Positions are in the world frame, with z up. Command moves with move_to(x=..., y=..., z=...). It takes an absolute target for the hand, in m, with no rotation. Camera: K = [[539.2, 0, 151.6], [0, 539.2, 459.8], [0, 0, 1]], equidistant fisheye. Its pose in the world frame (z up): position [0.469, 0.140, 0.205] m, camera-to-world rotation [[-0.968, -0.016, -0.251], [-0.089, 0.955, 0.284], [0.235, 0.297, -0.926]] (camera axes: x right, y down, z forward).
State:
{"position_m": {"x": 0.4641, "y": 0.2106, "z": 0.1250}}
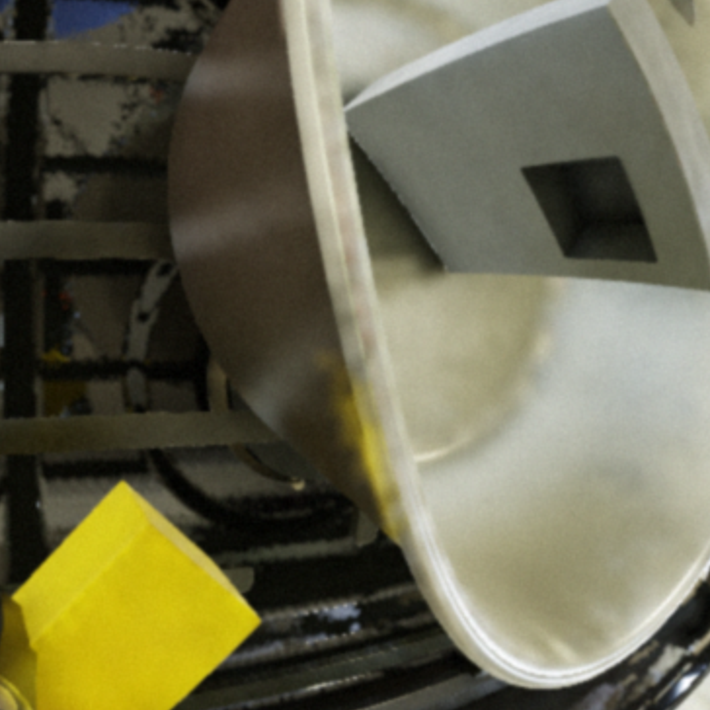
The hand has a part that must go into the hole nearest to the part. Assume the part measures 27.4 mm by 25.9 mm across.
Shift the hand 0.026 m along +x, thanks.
move_to(x=0.4901, y=0.2106, z=0.1250)

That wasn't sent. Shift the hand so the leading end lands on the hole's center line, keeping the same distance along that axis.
move_to(x=0.4519, y=0.2206, z=0.1350)
